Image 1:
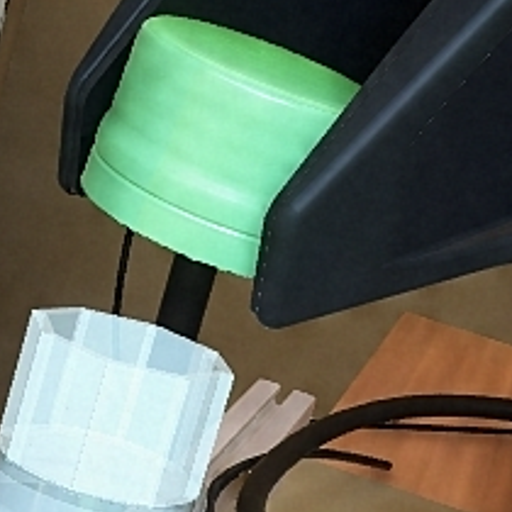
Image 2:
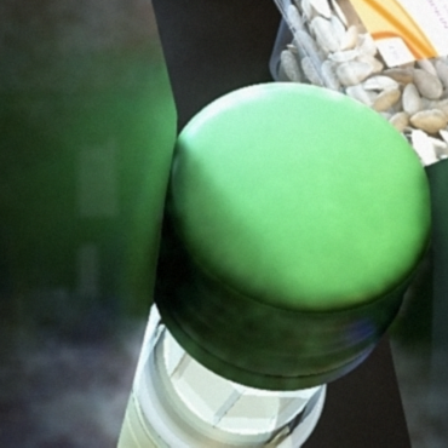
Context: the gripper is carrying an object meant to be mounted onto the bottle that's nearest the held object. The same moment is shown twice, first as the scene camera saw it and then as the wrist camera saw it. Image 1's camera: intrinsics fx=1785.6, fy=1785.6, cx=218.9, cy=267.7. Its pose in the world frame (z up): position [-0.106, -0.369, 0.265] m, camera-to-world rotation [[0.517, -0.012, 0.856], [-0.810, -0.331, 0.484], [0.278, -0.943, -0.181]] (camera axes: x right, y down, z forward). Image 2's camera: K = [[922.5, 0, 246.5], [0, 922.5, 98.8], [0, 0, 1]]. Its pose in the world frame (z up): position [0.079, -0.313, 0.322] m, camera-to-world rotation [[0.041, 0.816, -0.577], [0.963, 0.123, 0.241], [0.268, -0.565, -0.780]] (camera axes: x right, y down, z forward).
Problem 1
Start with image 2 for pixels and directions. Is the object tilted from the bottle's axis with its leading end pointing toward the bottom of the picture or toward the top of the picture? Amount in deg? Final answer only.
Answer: Down, 2°
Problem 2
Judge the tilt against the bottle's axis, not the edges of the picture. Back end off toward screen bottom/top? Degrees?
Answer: Toward screen top, 2°
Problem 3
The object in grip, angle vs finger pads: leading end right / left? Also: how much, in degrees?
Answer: Left, 1°
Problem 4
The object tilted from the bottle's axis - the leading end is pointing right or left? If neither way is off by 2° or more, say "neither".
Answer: Right
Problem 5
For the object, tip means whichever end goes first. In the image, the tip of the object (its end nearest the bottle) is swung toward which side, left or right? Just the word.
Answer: right
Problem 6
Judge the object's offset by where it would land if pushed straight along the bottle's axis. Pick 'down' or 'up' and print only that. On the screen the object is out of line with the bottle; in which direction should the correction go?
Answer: up
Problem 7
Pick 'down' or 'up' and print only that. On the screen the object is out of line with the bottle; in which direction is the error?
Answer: down
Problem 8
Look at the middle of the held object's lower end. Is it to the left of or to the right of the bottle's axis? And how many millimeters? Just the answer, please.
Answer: Left, 3.9 mm
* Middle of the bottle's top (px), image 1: x=132, y=342
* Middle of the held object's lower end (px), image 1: x=208, y=226
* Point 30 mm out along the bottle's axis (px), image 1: x=218, y=42
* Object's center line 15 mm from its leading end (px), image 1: x=265, y=79
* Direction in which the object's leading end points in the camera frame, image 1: [-0.35, 0.89, 0.28]
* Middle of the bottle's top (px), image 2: x=271, y=313
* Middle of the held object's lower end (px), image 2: x=272, y=271
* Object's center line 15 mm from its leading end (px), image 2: x=299, y=194
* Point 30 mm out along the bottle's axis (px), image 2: x=366, y=187
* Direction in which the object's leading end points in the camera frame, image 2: [-0.14, 0.61, 0.78]
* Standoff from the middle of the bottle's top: 13.2 mm
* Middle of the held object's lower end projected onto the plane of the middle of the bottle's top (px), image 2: x=239, y=319
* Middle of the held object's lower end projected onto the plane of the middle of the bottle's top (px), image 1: x=170, y=356
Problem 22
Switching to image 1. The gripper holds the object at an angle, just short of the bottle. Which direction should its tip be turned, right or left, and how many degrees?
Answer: Right, 5 degrees
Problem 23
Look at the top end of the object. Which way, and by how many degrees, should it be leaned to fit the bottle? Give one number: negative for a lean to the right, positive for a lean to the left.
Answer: +5°
